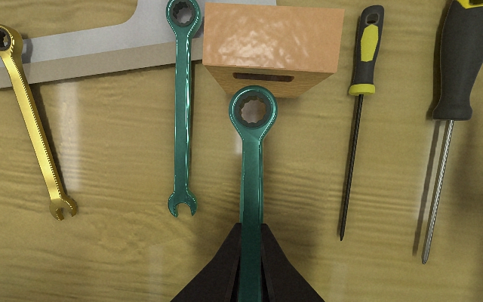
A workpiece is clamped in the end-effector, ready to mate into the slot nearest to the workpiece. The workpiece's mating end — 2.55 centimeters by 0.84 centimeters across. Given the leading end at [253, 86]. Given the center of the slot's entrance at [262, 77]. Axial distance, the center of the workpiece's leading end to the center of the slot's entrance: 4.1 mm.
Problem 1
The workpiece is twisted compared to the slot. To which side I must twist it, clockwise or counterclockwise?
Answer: Clockwise
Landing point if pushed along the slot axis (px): [254, 78]
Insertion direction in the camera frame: [0.07, -0.99, -0.12]
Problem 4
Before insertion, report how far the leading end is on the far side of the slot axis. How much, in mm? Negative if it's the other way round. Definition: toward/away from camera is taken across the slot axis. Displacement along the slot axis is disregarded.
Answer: 3
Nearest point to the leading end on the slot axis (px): [262, 85]
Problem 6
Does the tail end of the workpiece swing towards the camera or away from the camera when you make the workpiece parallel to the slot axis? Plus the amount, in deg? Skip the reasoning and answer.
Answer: 8° away
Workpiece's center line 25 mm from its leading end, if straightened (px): [250, 134]
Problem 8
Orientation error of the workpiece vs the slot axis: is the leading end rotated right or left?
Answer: Left
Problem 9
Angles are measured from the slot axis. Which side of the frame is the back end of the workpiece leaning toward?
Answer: Right
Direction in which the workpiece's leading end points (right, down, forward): [0.02, -1.00, 0.02]
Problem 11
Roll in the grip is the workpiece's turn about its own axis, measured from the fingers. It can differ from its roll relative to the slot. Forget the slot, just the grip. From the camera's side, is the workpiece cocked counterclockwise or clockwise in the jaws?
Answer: counterclockwise
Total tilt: 9°
